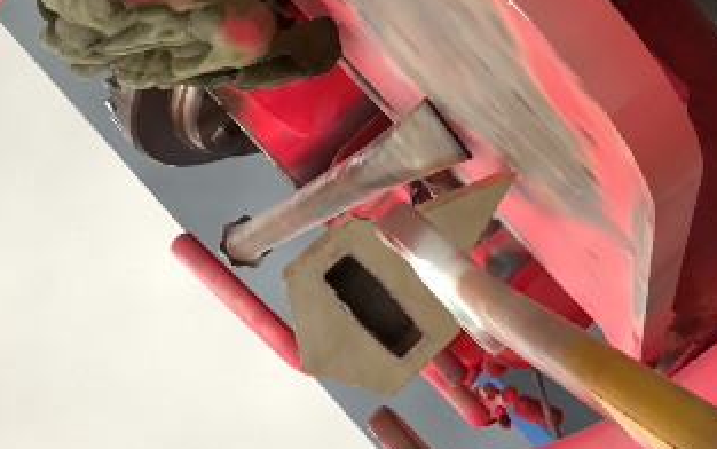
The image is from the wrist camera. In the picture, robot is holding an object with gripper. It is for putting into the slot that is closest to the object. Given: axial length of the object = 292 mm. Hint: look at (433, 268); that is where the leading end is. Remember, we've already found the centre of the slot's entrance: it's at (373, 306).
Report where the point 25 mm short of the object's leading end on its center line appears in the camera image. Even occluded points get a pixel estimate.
(460, 285)
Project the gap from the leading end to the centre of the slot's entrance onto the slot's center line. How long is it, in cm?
Hard to tell from nearly end-on: roughly 18.50 to 23.80 cm. A side view would help.
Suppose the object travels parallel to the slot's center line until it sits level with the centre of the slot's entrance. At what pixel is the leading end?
(361, 222)
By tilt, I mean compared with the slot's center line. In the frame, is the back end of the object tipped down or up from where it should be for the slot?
down
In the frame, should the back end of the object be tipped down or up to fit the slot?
up
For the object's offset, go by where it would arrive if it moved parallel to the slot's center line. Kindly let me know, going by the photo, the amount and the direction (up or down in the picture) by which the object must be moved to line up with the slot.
Down, 29.5 mm
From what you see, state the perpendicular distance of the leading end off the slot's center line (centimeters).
2.98 cm
